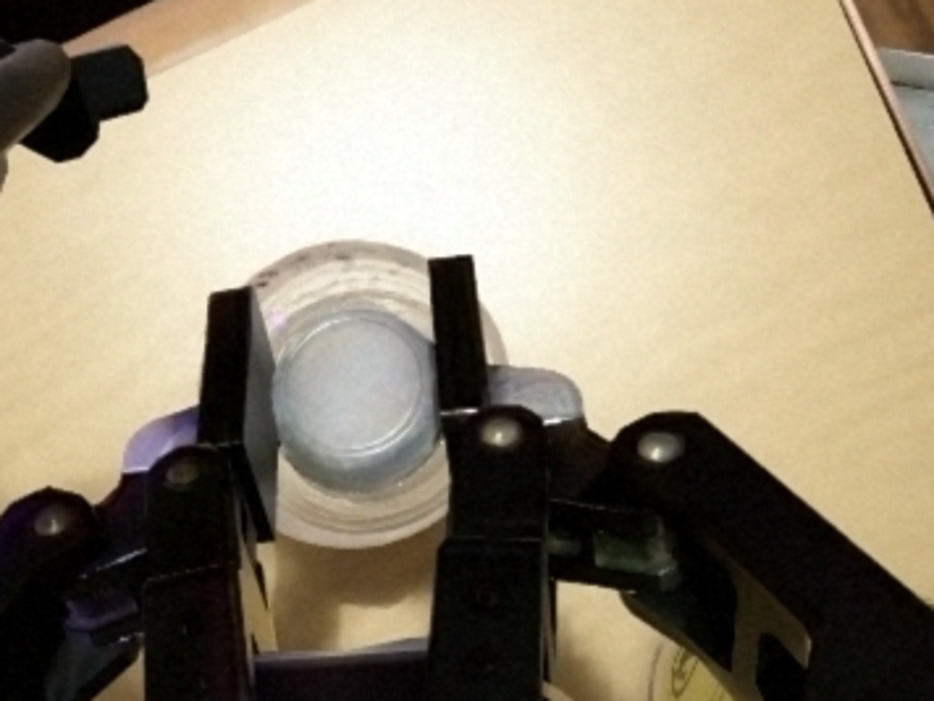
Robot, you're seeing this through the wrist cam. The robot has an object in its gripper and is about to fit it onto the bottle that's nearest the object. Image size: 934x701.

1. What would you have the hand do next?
Swing the object's rear end 5° right and 15° down in the image, pivoting on its leading end. Move the object 4.3 mm left and 3.4 mm up in the image. Then guide it straight on.
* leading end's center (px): [360, 405]
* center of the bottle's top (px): [336, 385]
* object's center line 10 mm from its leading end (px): [352, 387]
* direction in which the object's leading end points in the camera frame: [0.23, 0.25, 0.94]
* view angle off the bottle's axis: 3°
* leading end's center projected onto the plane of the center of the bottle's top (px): [362, 405]
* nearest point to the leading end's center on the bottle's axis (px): [334, 384]
